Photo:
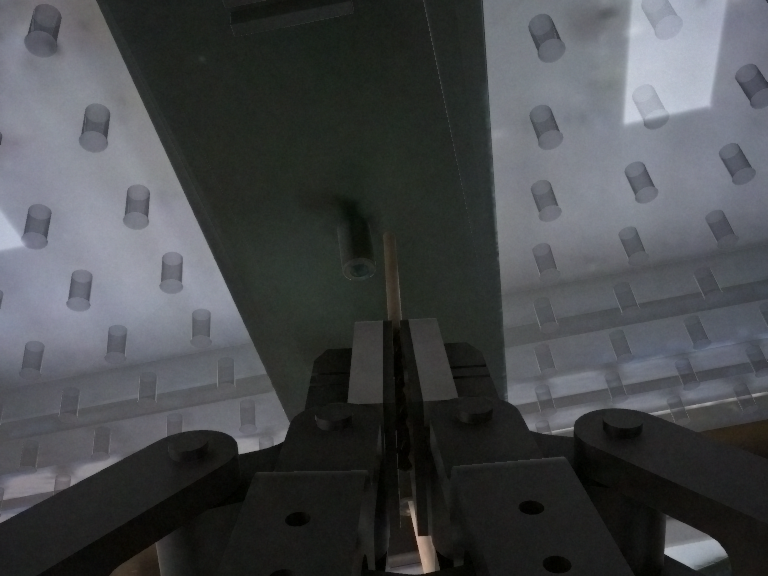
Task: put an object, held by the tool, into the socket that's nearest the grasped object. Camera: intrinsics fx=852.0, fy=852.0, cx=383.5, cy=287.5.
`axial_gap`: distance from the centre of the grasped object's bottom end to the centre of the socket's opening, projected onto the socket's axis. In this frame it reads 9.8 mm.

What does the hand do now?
Swing the object's back end 4 degrees right and 10 degrees away from the camera, pivoting on its leading end. Shift the object 7.6 mm left and 20.8 mm away from the camera. Then push it straight in.
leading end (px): (389, 235)
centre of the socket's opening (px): (359, 270)
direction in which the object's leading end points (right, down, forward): [-0.04, -0.65, 0.76]
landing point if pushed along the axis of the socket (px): (383, 202)
